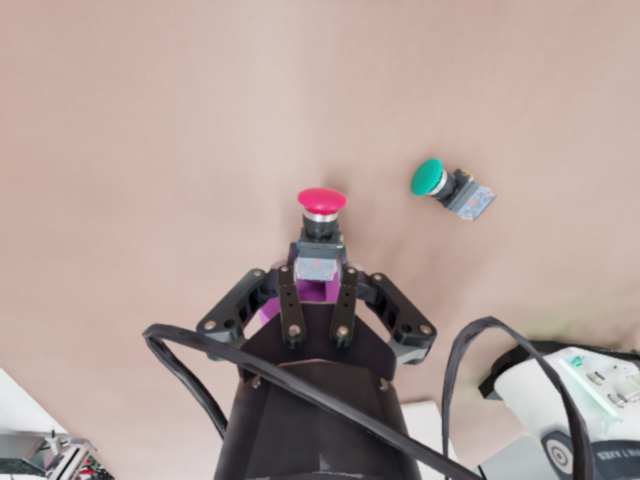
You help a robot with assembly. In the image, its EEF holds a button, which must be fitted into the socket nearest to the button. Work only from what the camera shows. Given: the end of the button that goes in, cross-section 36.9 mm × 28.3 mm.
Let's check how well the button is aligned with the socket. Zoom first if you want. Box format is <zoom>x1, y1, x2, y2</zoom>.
<zoom>190, 150, 410, 370</zoom>
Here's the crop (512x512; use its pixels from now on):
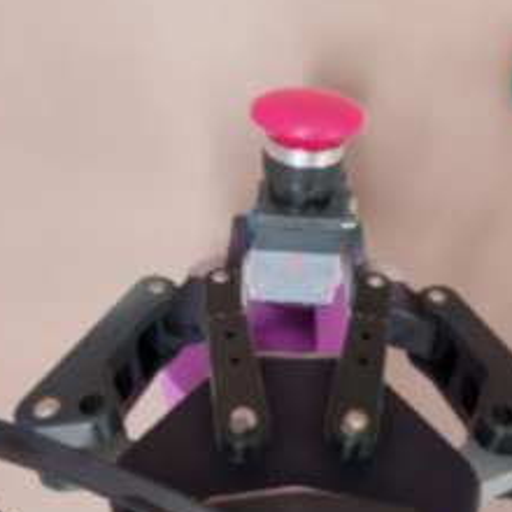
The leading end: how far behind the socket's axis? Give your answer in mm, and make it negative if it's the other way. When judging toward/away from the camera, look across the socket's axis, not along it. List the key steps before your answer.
Leading end at (289, 284), socket at (274, 327)
Gap along the axis ≈ 33.9 mm
Pushed straight in, it lands at (283, 343)
Its miss has a component of 15.2 px toward the viewer
Scale that way ≈ 1.59 px/mm
Offset = 15.2 / 1.59 = 9.6 mm
Answer: -9.6
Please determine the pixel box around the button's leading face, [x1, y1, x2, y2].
[248, 261, 330, 309]
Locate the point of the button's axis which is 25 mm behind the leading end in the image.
(295, 234)
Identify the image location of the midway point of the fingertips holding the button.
(294, 232)
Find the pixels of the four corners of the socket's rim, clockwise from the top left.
(235, 302), (315, 308), (317, 355), (228, 349)
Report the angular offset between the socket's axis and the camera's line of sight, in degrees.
46
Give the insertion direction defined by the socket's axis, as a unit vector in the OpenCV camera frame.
[-0.10, 0.85, 0.51]
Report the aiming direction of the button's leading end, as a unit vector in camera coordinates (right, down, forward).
[-0.09, 0.86, 0.51]
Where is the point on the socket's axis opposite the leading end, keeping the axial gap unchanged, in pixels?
(280, 269)
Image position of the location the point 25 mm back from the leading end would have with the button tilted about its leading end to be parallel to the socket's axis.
(295, 234)
